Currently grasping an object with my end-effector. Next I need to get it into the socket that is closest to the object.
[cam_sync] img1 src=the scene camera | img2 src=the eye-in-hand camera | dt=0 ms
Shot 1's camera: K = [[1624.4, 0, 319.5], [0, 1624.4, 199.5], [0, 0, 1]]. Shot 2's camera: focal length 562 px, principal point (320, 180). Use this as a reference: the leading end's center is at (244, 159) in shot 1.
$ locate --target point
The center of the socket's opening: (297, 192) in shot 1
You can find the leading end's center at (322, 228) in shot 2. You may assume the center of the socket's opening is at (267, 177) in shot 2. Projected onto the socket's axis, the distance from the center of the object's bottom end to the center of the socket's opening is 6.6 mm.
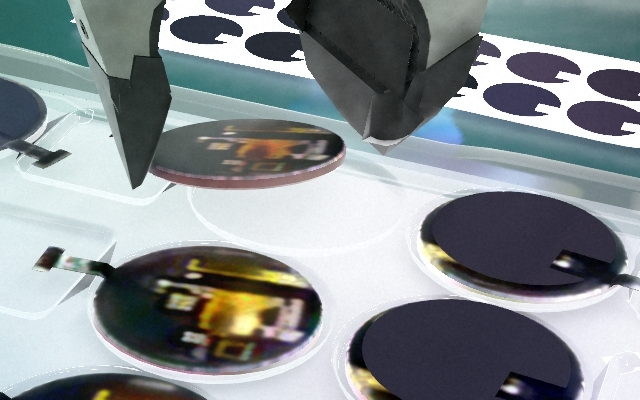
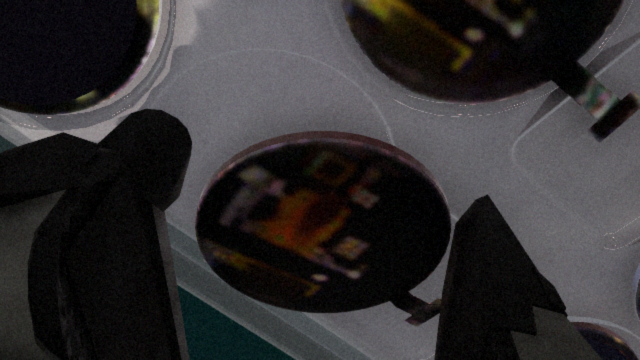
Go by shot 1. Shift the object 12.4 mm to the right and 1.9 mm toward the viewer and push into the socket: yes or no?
No. Tilt the object's tail end 5° to the right and 10° toward the viewer, pivoting on its leading end. Then make that move, and guide it straight in.
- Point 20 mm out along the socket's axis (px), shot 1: (303, 112)
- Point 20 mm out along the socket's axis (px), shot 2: (255, 242)
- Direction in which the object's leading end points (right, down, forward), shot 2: [0.01, -0.68, 0.74]
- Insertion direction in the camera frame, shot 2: [0.01, -0.52, 0.86]
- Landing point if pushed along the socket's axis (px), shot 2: (323, 208)
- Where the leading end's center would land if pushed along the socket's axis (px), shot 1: (242, 184)
